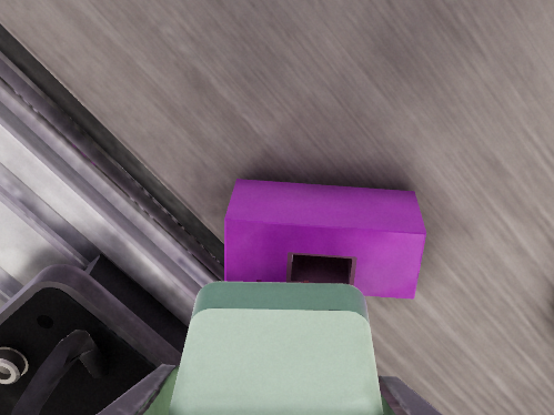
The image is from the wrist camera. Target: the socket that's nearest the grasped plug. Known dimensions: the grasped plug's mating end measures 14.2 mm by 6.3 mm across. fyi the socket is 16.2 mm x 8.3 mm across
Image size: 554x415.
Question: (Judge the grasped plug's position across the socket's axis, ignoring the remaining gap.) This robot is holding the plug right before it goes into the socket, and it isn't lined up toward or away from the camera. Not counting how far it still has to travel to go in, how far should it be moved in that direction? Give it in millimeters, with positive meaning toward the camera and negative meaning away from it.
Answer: +5.3 mm

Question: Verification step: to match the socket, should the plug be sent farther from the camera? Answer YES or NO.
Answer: NO

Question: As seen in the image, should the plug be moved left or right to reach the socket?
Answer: Right

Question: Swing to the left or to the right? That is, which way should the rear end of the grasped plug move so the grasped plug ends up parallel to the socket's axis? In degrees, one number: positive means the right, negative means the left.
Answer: -2

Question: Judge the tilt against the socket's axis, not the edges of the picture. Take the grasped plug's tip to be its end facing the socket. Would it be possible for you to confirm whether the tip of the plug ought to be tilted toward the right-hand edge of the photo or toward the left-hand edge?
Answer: It ought to be tilted toward the right-hand edge.

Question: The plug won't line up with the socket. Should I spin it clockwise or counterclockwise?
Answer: Spin it 2° clockwise.

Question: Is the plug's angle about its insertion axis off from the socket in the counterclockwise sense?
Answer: Yes.

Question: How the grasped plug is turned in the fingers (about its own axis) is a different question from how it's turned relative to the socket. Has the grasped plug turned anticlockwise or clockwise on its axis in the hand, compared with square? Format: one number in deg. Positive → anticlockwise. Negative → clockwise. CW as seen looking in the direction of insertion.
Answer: 0
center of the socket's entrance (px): (321, 269)
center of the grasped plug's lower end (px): (282, 288)
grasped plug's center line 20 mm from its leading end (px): (280, 332)
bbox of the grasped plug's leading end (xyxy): [256, 277, 308, 298]
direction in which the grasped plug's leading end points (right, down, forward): [0.00, -0.54, 0.84]
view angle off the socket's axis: 30 degrees
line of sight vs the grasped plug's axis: 33 degrees
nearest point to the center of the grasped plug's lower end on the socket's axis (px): (321, 273)
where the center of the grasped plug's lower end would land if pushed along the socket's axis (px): (282, 284)
